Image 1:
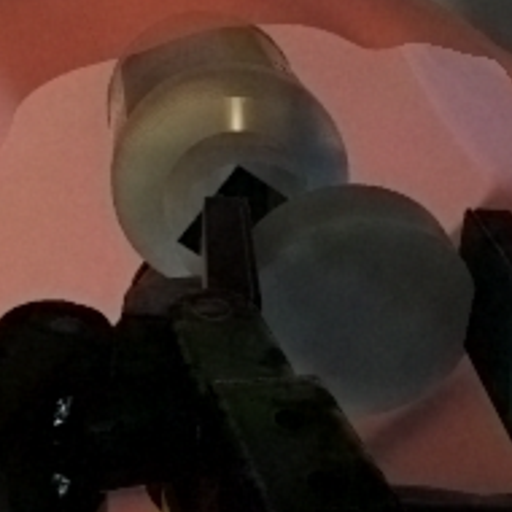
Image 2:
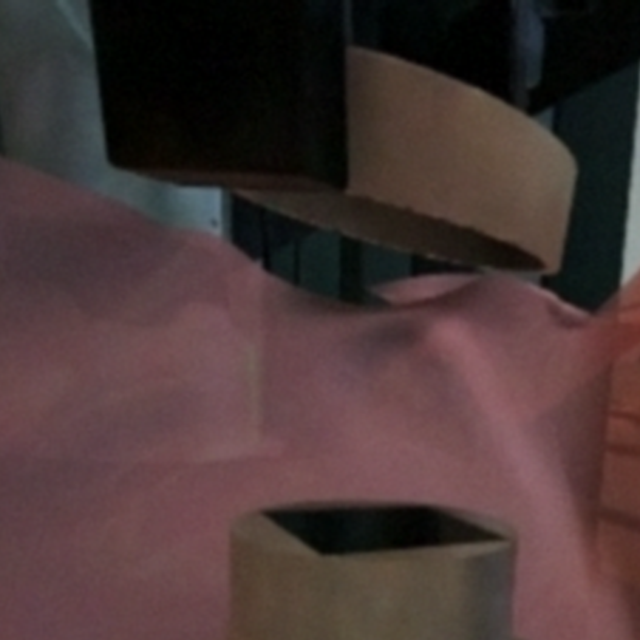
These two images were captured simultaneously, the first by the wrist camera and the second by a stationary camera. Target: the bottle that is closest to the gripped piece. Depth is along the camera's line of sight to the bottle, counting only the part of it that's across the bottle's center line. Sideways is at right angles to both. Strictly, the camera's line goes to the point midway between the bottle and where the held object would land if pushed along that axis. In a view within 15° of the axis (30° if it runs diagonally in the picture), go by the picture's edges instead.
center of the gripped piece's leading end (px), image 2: (404, 233)
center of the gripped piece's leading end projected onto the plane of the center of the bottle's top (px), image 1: (300, 204)
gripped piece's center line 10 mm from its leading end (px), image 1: (354, 317)
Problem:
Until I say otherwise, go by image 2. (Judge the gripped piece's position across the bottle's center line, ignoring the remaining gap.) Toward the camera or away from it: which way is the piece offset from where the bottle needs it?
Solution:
Away
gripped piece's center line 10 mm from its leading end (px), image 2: (415, 146)
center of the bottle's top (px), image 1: (247, 230)
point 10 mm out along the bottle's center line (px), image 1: (254, 251)
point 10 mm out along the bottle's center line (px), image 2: (389, 438)
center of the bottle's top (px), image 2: (385, 525)
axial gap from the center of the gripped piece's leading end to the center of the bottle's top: 34.4 mm
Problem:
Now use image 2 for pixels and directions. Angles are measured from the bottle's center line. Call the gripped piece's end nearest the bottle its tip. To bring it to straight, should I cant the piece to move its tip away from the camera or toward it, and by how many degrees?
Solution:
Tip toward the camera, 4°
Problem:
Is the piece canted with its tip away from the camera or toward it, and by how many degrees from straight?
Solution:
Tip away from the camera, 4°
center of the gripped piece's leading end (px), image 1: (341, 283)
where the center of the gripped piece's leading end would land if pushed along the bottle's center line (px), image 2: (390, 505)
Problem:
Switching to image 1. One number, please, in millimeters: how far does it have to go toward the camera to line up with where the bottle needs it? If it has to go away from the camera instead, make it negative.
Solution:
-0.6 mm
